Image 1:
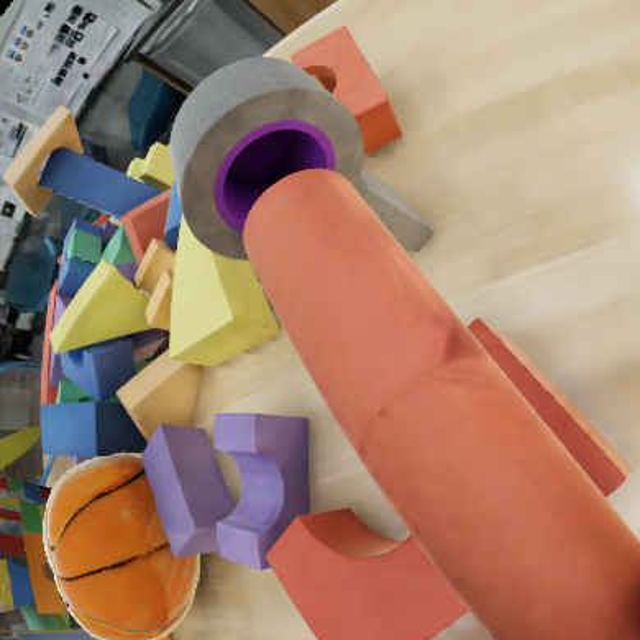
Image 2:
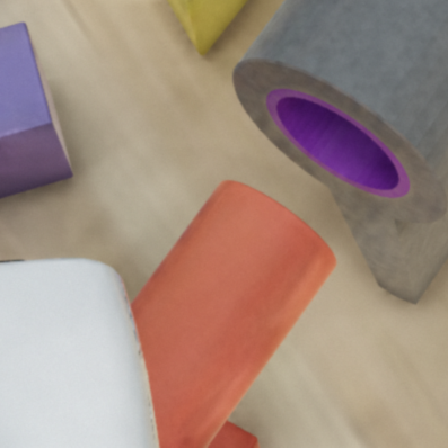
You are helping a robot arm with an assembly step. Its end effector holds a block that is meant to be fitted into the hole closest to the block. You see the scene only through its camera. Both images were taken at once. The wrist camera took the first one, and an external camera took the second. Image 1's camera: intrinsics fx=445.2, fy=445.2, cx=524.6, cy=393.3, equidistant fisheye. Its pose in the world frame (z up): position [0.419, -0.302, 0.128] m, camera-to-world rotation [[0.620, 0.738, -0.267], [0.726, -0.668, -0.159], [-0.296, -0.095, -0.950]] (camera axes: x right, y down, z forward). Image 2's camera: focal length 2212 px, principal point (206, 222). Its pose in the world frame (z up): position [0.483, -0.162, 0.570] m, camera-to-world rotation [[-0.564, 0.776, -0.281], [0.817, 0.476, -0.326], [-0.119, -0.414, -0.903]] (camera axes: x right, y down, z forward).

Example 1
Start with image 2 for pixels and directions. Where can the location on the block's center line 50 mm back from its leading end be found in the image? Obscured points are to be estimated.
(167, 375)

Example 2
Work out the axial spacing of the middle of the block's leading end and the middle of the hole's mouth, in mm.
28 mm

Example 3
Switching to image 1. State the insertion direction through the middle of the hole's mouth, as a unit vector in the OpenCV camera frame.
[-0.62, -0.74, 0.27]

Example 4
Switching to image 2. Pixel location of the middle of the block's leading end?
(278, 223)

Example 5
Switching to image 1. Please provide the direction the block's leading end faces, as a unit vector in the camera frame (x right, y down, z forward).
[-0.61, -0.76, 0.21]

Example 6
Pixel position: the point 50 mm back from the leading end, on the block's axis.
(375, 338)

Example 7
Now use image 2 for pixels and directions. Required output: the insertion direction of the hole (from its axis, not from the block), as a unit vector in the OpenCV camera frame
[0.56, -0.78, 0.28]

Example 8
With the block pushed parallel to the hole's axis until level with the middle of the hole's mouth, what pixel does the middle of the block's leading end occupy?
(336, 143)

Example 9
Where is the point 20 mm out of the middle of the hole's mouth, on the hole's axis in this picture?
(295, 202)

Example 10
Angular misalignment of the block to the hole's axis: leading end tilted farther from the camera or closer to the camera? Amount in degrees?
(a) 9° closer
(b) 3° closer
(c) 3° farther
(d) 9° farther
b

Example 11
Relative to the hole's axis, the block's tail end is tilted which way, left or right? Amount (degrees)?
Left, 1°

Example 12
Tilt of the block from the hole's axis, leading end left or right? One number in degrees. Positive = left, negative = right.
-1

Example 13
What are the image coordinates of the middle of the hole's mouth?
(337, 144)

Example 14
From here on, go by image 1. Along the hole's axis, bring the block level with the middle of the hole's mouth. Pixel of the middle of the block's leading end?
(275, 181)

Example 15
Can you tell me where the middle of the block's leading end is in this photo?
(300, 221)

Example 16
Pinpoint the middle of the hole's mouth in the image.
(276, 180)

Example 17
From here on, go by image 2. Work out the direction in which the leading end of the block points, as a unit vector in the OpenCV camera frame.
[0.58, -0.78, 0.22]

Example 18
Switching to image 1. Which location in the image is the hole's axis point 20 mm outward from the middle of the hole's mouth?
(293, 209)
